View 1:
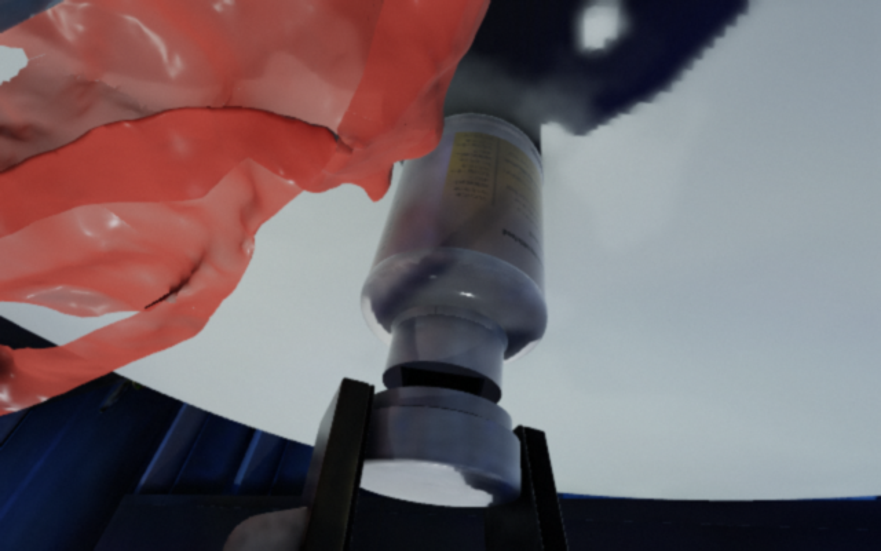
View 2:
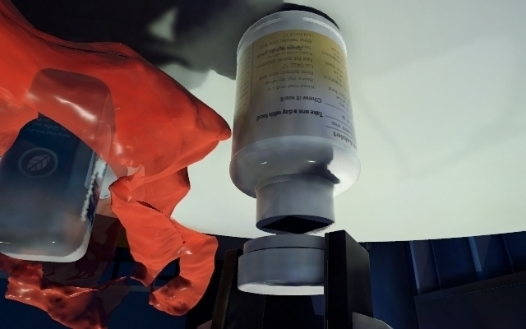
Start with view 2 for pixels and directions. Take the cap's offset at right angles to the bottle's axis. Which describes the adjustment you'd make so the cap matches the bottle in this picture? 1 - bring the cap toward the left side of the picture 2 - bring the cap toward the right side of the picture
2
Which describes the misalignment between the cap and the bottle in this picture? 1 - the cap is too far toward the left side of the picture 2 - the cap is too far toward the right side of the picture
1
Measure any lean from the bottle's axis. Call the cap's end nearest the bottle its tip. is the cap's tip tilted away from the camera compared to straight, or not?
yes
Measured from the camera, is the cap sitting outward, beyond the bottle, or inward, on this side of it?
Inward
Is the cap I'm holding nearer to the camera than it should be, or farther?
It's nearer than it should be.
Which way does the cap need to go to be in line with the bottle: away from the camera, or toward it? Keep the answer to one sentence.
It needs to go away from the camera.
